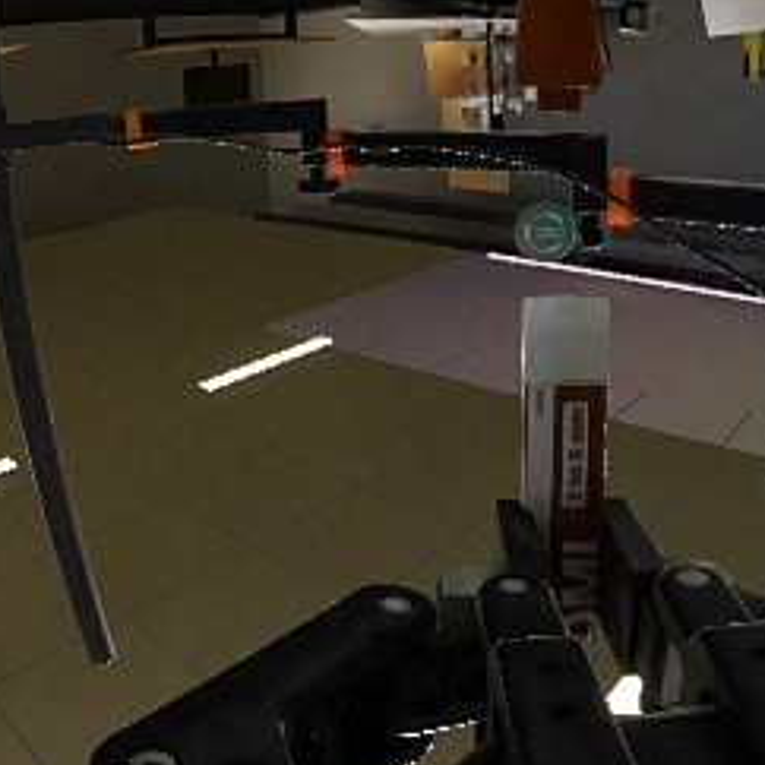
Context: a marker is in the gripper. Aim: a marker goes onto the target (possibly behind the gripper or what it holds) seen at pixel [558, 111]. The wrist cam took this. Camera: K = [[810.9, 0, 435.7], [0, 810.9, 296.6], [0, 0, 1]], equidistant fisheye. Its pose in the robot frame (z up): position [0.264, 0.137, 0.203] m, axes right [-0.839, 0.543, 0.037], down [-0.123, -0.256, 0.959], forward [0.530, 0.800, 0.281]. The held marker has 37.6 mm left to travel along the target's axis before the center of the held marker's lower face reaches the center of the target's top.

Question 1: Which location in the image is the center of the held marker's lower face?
(566, 298)

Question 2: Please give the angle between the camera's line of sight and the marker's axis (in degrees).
86°

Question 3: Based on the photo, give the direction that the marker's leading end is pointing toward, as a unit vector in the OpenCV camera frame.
[0.02, -1.00, 0.07]

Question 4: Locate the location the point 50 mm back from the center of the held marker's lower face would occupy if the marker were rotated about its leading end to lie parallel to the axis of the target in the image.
(561, 509)

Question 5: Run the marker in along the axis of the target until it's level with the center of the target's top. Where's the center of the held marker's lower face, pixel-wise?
(566, 113)

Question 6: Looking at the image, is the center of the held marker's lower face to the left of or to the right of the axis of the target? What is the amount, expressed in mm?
Right, 1.5 mm

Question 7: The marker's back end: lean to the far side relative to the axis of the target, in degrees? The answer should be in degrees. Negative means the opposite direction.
-21

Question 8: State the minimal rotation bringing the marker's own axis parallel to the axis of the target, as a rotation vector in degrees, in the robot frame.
[-19, 8, 0]

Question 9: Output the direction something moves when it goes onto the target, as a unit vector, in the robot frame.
[0.00, 0.00, -1.00]

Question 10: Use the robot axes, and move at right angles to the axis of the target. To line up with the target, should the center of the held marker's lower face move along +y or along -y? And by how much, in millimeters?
+y, 8.2 mm

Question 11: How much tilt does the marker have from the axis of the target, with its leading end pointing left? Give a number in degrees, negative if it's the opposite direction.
0
